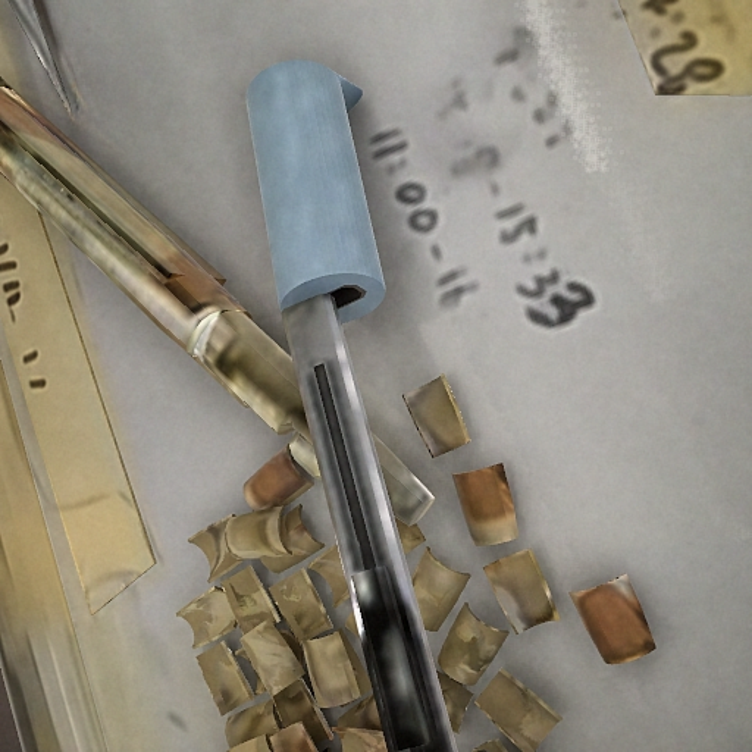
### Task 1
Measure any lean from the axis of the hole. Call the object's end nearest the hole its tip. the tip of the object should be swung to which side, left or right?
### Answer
right
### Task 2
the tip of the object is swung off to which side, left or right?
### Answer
left
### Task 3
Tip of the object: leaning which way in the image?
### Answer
Left
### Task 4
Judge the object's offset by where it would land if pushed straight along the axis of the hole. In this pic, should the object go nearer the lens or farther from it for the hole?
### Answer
Farther
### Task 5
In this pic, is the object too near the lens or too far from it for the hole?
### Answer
Too near
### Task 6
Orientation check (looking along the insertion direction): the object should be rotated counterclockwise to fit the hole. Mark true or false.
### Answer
True
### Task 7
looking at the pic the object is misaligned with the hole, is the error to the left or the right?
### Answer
to the left
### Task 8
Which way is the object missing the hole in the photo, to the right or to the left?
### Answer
It's missing it to the left.
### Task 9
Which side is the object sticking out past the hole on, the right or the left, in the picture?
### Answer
left
